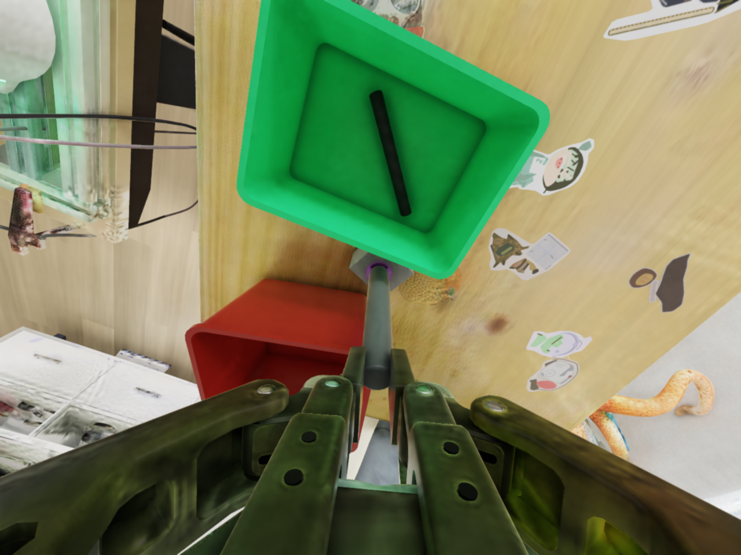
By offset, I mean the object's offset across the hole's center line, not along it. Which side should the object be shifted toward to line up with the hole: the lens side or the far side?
the far side

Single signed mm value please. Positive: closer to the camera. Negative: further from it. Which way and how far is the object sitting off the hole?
4
